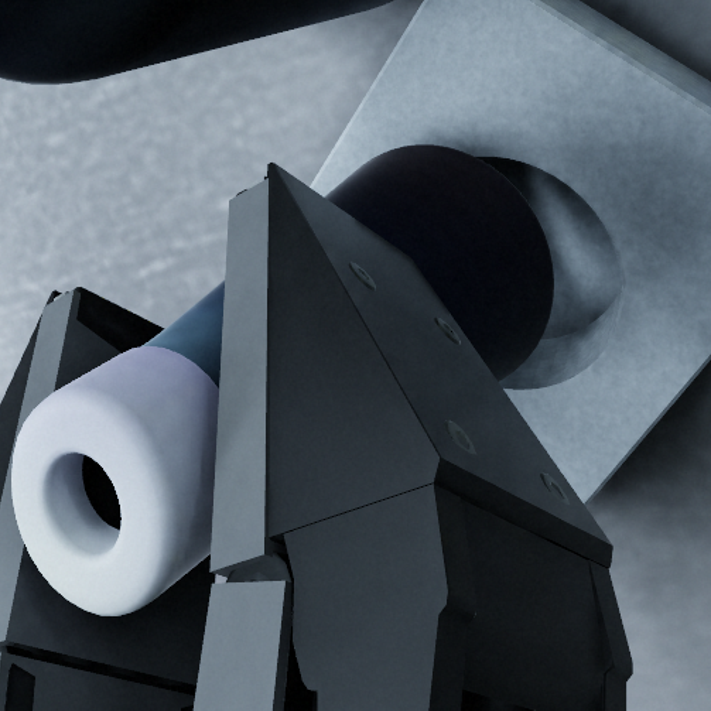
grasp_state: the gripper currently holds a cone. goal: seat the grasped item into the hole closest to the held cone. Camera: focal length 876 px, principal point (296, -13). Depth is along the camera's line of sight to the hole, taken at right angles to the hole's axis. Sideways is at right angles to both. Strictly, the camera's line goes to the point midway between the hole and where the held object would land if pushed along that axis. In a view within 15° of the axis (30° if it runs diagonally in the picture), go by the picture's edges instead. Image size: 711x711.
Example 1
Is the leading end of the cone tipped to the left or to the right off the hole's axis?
right
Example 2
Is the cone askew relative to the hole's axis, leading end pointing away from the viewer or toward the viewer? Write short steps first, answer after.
Leading end at (437, 261)
50 mm back along its center line: (301, 355)
If it were straight, that would be at (337, 408)
The difference has a component of 18.1 px toward the viewer
At about 6.59 px/mm, that's 18.1 / 6.59 = 2.7 mm
Its tail end leans asin(2.7 / 50) = 3° that way, so its leading end points away from the viewer
Answer: away
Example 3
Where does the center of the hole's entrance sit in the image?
(496, 273)
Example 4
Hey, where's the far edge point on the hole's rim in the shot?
(441, 363)
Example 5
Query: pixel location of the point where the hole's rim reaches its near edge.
(555, 176)
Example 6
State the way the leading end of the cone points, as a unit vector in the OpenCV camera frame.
[0.50, 0.03, 0.87]
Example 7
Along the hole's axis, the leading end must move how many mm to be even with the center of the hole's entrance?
7.1 mm
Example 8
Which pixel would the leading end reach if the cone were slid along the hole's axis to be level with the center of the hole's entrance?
(447, 247)
